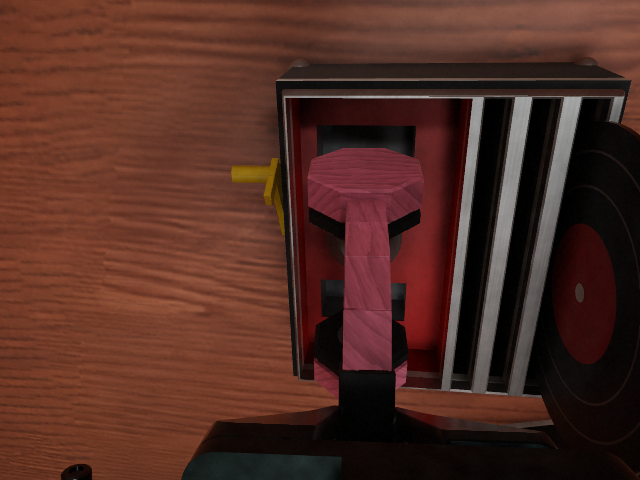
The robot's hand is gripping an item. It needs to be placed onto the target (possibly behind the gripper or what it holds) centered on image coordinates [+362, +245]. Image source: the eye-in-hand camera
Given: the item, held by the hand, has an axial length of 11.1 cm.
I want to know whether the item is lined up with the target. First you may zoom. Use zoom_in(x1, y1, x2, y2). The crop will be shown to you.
zoom_in(180, 120, 490, 430)
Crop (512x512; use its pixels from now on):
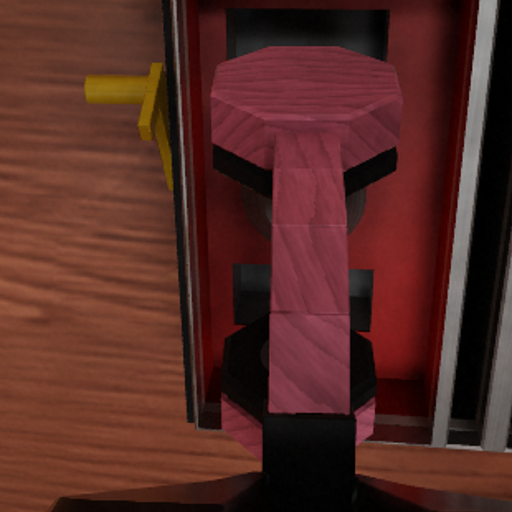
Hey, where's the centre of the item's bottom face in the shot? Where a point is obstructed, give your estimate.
[299, 221]
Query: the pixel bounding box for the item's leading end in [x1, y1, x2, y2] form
[263, 44, 345, 362]
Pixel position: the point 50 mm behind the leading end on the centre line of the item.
[301, 330]
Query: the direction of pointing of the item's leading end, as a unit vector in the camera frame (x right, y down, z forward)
[0.06, -0.51, 0.86]
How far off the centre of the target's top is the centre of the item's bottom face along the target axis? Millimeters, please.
5.6 mm
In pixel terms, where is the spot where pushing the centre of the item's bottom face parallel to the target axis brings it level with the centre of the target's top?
[300, 212]
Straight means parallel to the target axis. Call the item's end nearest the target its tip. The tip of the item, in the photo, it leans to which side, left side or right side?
left
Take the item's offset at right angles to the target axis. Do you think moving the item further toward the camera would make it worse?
No
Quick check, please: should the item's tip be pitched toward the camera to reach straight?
No
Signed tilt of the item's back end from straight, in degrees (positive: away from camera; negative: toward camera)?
+3°
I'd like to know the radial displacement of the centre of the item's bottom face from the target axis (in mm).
1.7 mm
